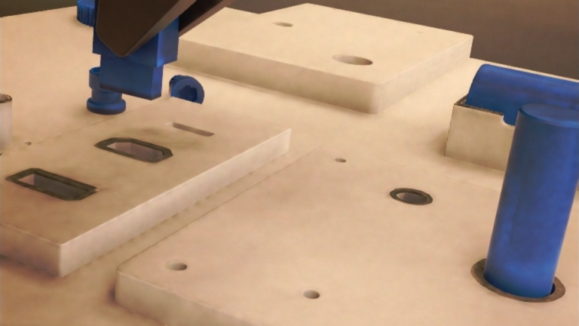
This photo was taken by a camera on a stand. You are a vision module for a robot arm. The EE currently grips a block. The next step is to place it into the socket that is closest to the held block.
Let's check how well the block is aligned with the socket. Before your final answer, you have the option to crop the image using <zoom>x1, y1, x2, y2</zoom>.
<zoom>60, 10, 240, 190</zoom>
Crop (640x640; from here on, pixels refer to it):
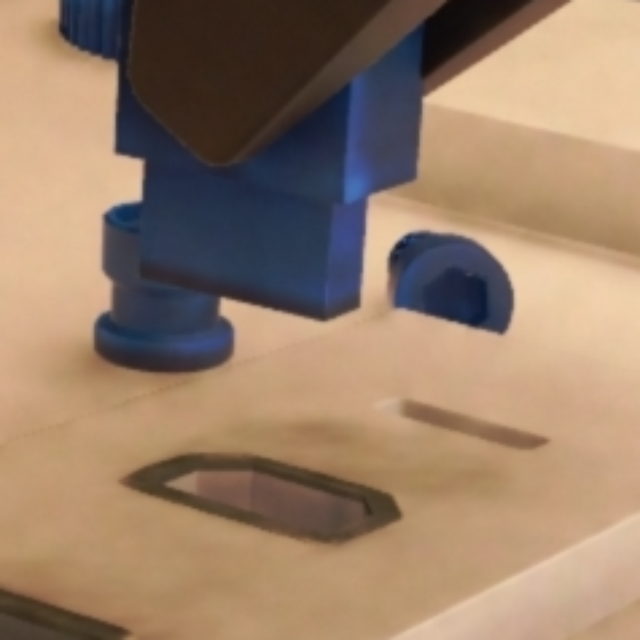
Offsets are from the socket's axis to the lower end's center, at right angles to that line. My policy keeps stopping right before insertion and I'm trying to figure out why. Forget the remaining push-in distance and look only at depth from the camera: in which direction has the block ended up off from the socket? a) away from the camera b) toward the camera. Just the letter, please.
b
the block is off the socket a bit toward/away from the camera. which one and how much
toward, 2 mm
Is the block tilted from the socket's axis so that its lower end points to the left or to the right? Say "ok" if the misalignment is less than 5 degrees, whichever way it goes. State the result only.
ok
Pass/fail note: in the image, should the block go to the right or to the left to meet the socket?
To the right
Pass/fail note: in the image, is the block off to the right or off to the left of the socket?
Off to the left
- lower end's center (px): (259,288)
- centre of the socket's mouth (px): (272,493)
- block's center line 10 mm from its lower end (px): (266,170)
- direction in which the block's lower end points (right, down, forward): [-0.12, 0.93, 0.34]
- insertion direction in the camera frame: [-0.11, 0.93, 0.35]
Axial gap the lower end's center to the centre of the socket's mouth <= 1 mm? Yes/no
no
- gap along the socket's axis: 19 mm
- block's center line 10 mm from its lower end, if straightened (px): (264,170)
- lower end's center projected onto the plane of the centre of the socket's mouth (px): (249,500)
